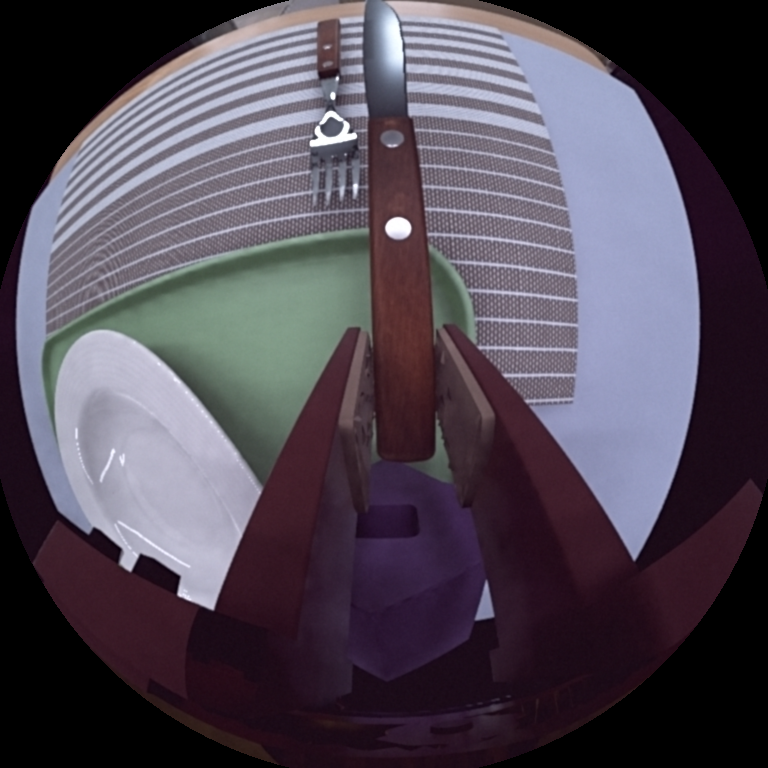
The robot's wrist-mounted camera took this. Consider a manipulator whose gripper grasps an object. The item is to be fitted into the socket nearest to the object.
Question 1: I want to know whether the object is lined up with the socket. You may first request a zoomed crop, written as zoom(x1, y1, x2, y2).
zoom(130, 200, 540, 610)
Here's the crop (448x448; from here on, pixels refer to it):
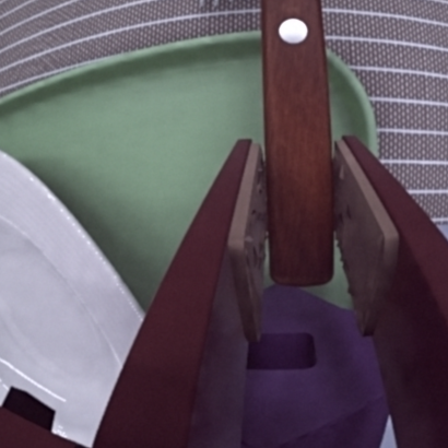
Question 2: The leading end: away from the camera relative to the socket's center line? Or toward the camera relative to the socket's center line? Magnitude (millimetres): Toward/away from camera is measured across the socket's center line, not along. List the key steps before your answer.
Leading end at (301, 280), socket at (275, 350)
Gap along the axis ≈ 19.3 mm
Pushed straight in, it lands at (304, 336)
Its miss has a component of 12.2 px away from the camera
Scale that way ≈ 2.03 px/mm
Offset = 12.2 / 2.03 = 6.0 mm
Answer: away, 6.0 mm
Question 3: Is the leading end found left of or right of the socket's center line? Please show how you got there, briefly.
Leading end at (301, 280), socket at (275, 350)
Gap along the axis ≈ 19.3 mm
Pushed straight in, it lands at (304, 336)
Its miss has a component of 29.5 px right
Scale that way ≈ 3.42 px/mm
Offset = 29.5 / 3.42 = 8.6 mm
Answer: right
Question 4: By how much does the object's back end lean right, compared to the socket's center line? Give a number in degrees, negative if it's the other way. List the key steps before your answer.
Leading end at (301, 280)
50 mm back along its center line: (295, 88)
If it were straight, that would be at (290, 91)
The difference has a component of 4.8 px right
At about 4.13 px/mm, that's 4.8 / 4.13 = 1.2 mm
Its back end leans asin(1.2 / 50) = 1° that way, so its leading end points left
Answer: +1
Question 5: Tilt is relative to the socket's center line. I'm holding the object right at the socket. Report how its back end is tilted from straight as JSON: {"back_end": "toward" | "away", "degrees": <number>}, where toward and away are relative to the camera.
{"back_end": "toward", "degrees": 5}
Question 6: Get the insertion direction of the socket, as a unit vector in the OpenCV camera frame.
[0.07, 0.98, 0.19]
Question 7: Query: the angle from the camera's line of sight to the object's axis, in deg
59°
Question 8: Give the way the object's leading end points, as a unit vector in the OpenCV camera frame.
[0.05, 0.96, 0.26]
